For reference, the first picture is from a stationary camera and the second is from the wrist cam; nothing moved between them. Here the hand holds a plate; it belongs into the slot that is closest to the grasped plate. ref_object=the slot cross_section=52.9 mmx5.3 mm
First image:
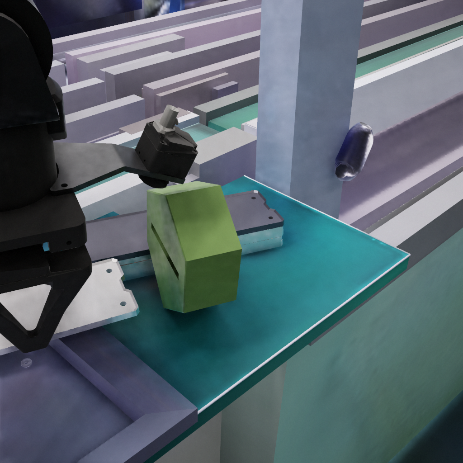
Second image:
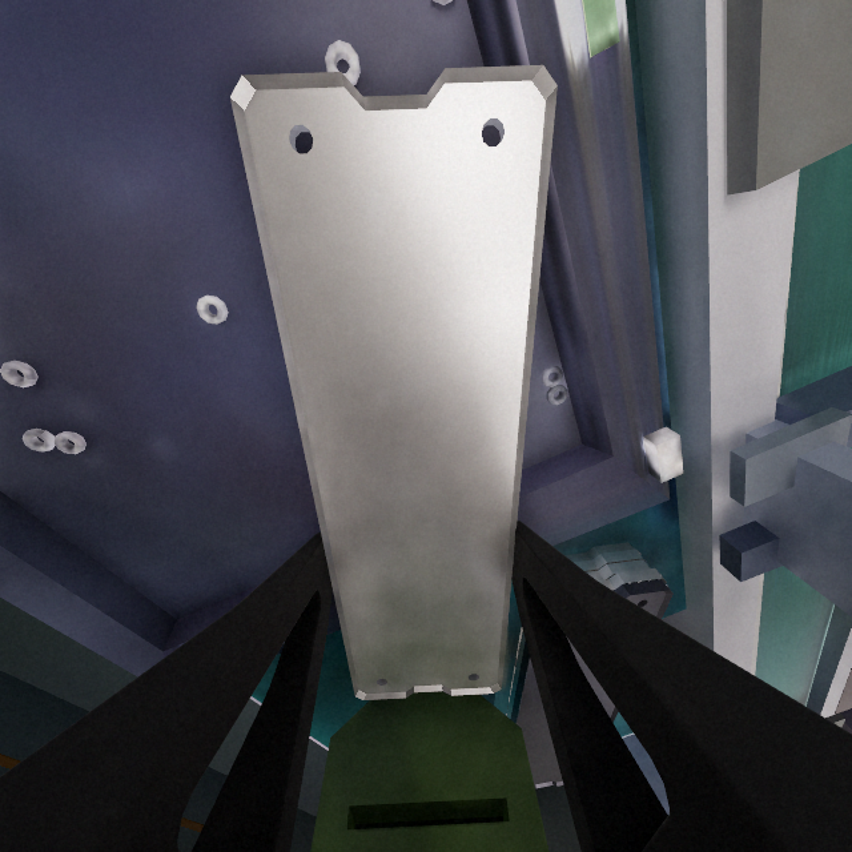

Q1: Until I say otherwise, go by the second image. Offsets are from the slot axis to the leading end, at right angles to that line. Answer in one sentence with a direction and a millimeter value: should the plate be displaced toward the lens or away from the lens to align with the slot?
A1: It should be displaced 24.1 mm toward the lens.

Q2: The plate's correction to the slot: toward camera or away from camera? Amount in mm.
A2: Toward camera, 24.1 mm.

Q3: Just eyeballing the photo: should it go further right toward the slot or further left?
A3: It should go further left.

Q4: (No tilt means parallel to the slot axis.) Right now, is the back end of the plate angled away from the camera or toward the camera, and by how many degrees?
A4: Away from the camera, 3 degrees
